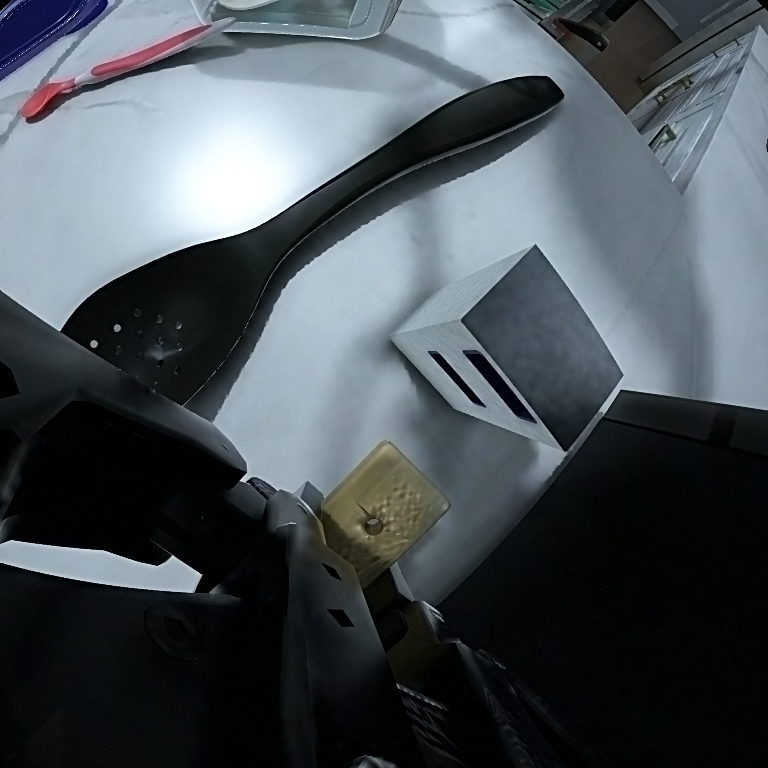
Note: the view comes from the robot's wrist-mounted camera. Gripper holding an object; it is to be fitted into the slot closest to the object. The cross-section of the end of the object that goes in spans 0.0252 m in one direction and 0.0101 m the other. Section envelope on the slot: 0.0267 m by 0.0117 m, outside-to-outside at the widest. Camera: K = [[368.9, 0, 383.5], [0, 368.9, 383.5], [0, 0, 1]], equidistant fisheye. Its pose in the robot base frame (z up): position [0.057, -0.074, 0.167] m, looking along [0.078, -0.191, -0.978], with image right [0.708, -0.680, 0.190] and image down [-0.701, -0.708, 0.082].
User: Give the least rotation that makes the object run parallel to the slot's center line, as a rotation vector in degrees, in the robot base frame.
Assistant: [0, -1, 0]
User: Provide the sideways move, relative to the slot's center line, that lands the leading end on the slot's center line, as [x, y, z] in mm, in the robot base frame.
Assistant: [0.0, -2.2, -4.3]
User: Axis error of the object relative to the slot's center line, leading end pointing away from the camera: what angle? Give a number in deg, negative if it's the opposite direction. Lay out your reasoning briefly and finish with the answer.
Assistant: Leading end at [419, 470]
20 mm back along its center line: [367, 521]
If it were straight, that would be at [367, 520]
The difference has a component of 0.2 px closer to the camera
At about 0.78 px/mm, that's 0.2 / 0.78 = 0.3 mm
Its tail end leans asin(0.3 / 20) = 1° that way, so its leading end points farther from the camera
Answer: 1
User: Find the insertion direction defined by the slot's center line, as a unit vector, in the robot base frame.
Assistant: [1.00, 0.00, 0.00]
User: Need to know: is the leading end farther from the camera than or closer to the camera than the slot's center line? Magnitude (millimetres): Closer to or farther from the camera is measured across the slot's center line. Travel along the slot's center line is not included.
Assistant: closer, 4.9 mm
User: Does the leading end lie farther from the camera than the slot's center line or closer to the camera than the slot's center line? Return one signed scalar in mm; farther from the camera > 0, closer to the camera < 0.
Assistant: -4.9
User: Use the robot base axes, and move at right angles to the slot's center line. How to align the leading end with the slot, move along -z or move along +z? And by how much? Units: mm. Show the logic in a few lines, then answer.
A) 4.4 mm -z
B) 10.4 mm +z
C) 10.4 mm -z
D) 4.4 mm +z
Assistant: Move right ≈ 0.2 mm, along [0.00, -0.91, 0.41]
Move farther from the camera ≈ 4.9 mm, along [0.00, -0.41, -0.91]
z: 0.2 × 0.41 + 4.9 × -0.91 = -4.4 mm
Answer: A
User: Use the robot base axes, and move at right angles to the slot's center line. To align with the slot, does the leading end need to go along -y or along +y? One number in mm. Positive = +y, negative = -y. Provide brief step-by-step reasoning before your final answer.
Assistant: Move right ≈ 0.2 mm, along [0.00, -0.91, 0.41]
Move farther from the camera ≈ 4.9 mm, along [0.00, -0.41, -0.91]
y: 0.2 × -0.91 + 4.9 × -0.41 = -2.2 mm
Answer: -2.2
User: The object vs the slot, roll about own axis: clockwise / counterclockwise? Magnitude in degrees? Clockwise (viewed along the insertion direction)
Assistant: counterclockwise, 9°
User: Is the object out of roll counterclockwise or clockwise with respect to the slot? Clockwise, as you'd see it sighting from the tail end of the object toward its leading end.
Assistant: counterclockwise
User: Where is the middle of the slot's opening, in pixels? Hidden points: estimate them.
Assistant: [500, 387]
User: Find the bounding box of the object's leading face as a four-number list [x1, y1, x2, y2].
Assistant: [385, 436, 455, 504]
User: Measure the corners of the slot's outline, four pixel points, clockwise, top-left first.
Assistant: [464, 353], [481, 353], [535, 421], [515, 415]
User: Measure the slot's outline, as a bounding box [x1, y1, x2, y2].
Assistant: [464, 353, 535, 421]
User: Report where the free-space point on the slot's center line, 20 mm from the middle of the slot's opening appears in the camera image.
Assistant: [453, 436]
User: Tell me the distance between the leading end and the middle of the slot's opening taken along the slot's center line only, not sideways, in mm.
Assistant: 33.4 mm
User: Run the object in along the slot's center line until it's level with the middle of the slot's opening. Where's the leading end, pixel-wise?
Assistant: [503, 382]
